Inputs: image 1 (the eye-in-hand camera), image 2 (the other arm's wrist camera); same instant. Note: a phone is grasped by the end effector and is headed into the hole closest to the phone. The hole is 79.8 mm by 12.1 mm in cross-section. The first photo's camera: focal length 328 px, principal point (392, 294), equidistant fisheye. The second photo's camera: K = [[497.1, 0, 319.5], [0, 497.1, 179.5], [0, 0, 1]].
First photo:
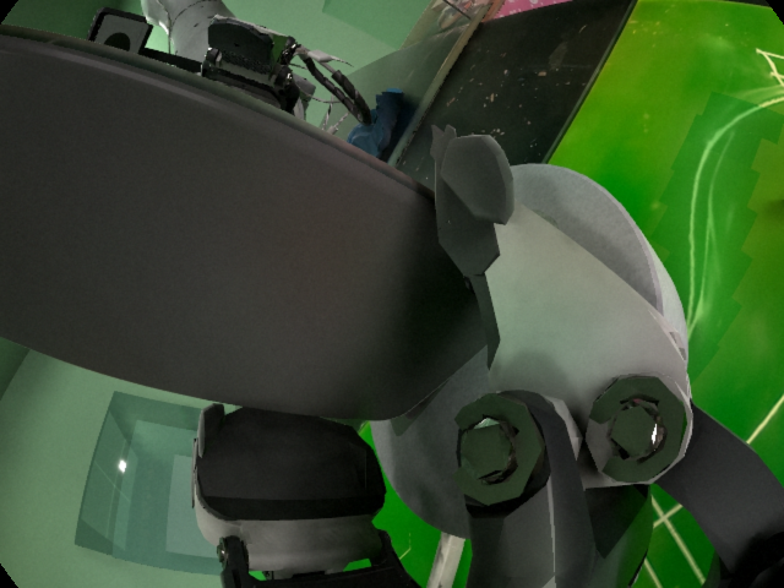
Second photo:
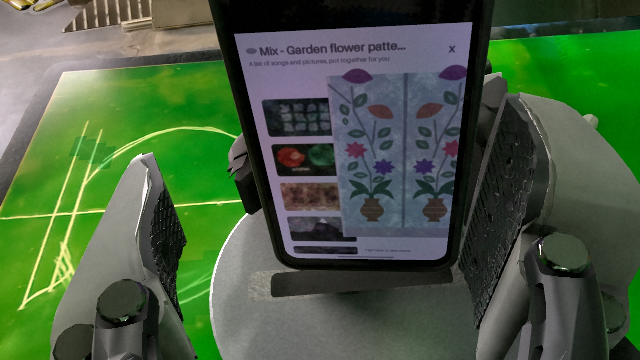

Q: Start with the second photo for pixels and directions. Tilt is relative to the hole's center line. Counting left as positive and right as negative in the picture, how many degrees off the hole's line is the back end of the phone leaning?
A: 3.4°
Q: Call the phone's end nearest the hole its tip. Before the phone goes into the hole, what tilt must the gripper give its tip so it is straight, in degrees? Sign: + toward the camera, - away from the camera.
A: -5.1°
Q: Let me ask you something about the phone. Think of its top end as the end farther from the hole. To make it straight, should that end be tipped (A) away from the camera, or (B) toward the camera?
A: B
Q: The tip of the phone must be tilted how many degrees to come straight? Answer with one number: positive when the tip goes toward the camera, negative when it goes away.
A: -5.1°
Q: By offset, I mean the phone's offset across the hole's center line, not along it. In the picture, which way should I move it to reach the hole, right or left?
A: left
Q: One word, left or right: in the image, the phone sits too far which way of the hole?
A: right
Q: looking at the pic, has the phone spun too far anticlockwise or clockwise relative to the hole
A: clockwise
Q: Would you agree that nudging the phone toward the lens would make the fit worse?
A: No
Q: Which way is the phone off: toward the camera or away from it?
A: Away from the camera, 6.2 mm.
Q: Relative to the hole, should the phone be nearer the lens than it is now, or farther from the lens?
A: Nearer
